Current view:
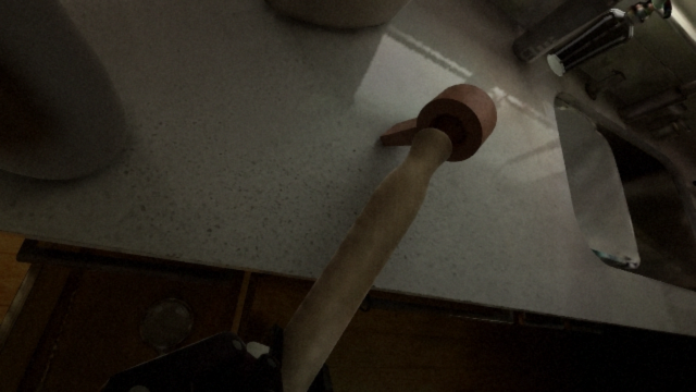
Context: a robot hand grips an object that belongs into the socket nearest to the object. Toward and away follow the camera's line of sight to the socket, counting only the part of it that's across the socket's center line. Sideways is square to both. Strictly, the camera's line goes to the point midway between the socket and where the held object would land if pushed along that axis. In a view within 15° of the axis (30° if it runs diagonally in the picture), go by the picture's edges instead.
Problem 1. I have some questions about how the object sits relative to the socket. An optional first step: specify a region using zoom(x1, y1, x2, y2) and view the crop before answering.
zoom(290, 110, 490, 310)
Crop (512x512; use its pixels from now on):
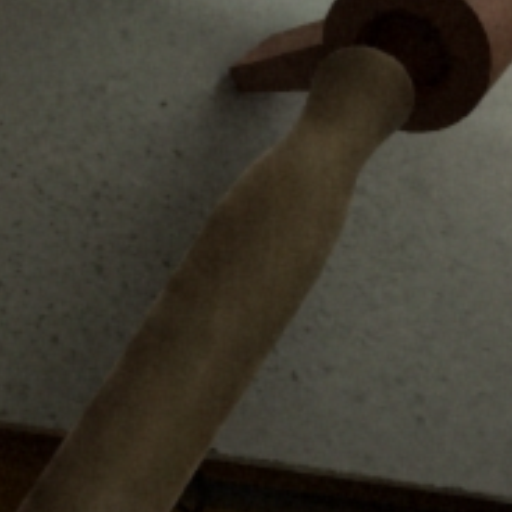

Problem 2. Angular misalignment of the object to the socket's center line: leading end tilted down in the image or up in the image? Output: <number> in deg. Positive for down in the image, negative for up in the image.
-9

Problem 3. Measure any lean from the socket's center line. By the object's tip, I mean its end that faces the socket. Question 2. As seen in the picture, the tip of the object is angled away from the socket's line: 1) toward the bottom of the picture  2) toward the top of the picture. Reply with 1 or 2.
2
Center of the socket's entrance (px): (399, 57)
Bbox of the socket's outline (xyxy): [353, 9, 449, 101]
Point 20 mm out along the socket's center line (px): (375, 81)
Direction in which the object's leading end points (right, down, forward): [0.53, -0.68, 0.50]
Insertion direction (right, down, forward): [0.64, -0.57, 0.52]
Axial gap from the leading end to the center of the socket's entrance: 21 mm
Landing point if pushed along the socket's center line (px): (394, 58)
